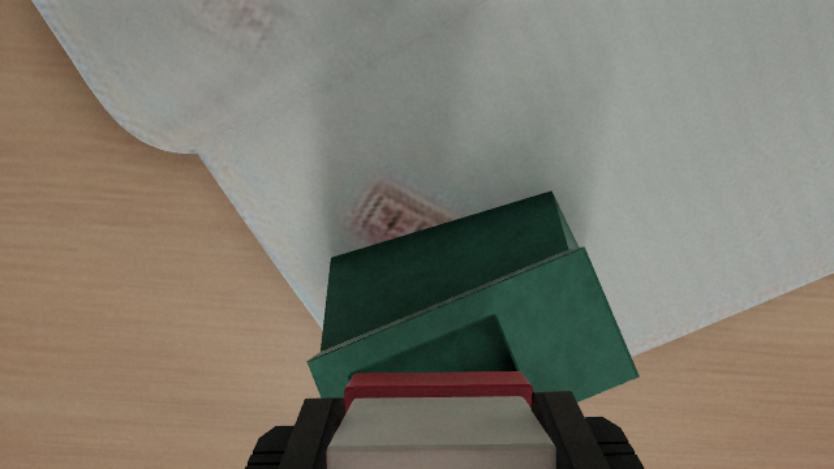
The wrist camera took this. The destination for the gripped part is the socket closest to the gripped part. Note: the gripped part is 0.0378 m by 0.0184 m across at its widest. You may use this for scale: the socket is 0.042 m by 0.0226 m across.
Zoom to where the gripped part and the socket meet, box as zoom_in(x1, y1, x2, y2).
zoom_in(320, 179, 610, 469)
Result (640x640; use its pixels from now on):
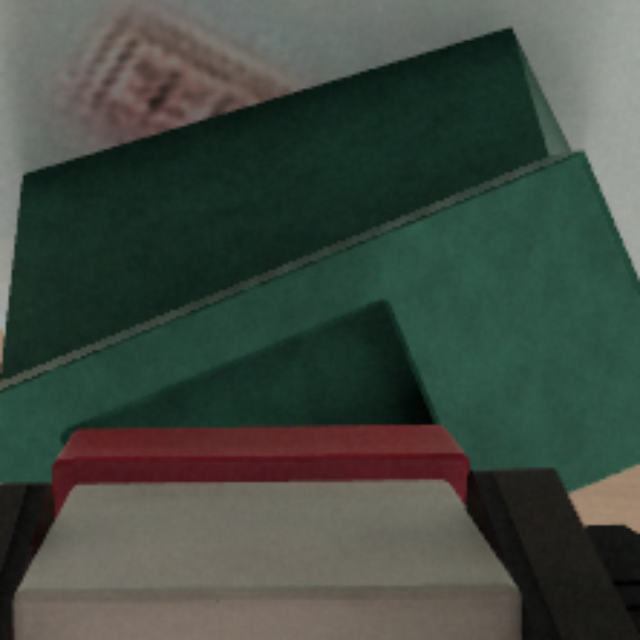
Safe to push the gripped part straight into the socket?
No. Roll the gripped part 22° anticlockwise, as seen from its back end. Move the gripped part 0.002 m toward the top of the picture. Then slide it straight in.
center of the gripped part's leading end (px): (260,517)
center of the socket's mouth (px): (258,453)
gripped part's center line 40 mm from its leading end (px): (264,608)
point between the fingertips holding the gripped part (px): (263,619)
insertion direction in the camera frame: [0.02, 0.04, 1.00]
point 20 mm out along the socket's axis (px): (259,478)
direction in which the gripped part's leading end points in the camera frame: [0.02, 0.02, 1.00]
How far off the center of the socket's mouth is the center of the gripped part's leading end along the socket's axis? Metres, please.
Unclear when looking along the axis: roughly 0.022 to 0.045 m. A side view would help.
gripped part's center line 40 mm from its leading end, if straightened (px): (261,598)
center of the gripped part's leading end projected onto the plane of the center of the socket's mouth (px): (259,473)
